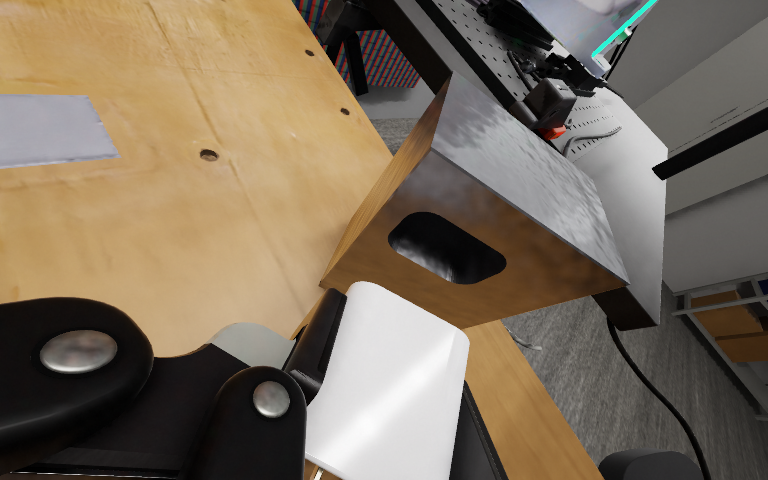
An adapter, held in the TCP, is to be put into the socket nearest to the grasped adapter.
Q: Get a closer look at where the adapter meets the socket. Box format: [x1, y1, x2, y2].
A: [240, 30, 690, 480]
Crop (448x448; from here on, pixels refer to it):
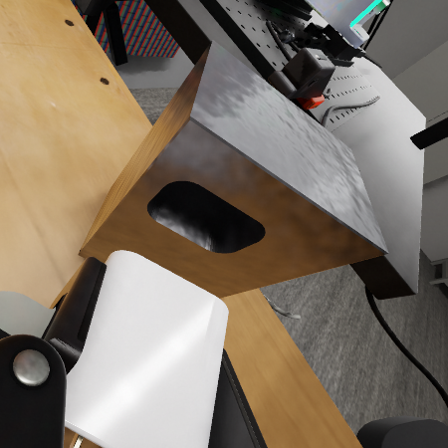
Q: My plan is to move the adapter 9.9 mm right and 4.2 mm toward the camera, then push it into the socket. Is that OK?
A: No. Tilt the adapter's rear end 5.7 degrees right and 6.6 degrees away from the camera, pivoting on its leading end. Turn it 11.3 degrees clockwise, as seen from its rear end. Then make that move, and push it straight in.
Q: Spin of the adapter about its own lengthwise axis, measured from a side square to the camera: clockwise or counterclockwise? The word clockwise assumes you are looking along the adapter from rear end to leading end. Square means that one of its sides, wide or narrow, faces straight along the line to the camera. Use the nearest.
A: Clockwise
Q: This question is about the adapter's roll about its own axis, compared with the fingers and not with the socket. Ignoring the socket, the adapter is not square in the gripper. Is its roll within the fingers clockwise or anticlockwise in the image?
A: Anticlockwise
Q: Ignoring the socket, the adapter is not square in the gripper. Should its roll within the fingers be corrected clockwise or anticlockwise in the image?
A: Clockwise
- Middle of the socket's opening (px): (203, 221)
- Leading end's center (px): (161, 290)
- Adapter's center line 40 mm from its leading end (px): (107, 438)
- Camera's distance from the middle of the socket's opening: 10.2 cm
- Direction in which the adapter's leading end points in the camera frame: [0.36, -0.65, 0.66]
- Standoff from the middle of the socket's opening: 29.3 mm
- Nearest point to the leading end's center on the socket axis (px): (192, 293)
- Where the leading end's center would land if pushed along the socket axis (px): (177, 223)
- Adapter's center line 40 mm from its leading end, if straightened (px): (124, 445)
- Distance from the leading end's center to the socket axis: 10.7 mm
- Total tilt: 8.7 degrees
